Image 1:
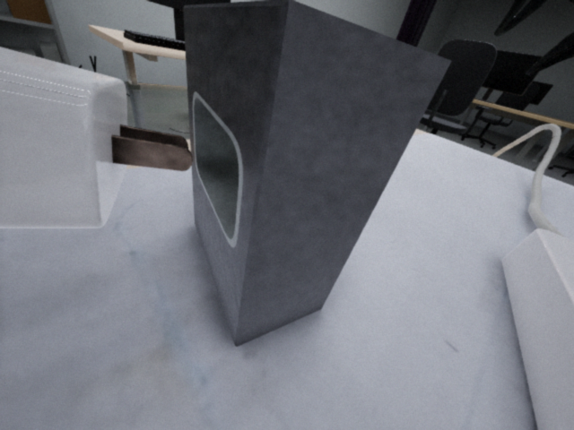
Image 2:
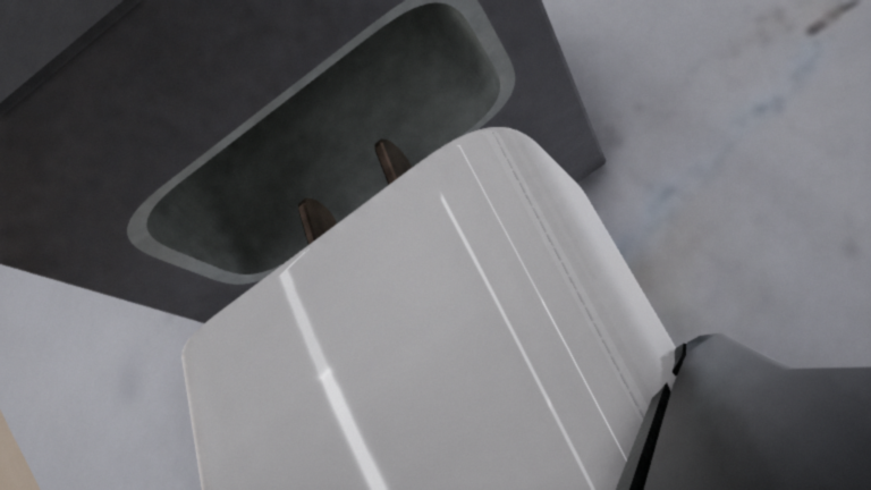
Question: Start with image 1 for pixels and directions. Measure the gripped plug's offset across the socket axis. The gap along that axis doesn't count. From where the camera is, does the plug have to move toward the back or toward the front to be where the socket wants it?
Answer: back

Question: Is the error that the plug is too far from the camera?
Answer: No

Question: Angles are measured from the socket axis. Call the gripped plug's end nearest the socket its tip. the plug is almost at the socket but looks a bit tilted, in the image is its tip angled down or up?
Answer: its tip is angled down.

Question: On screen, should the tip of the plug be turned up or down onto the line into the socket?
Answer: up

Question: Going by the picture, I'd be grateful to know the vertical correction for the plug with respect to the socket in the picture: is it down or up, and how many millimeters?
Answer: Down, 2.7 mm

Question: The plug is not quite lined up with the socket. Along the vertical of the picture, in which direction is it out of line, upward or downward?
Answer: Upward
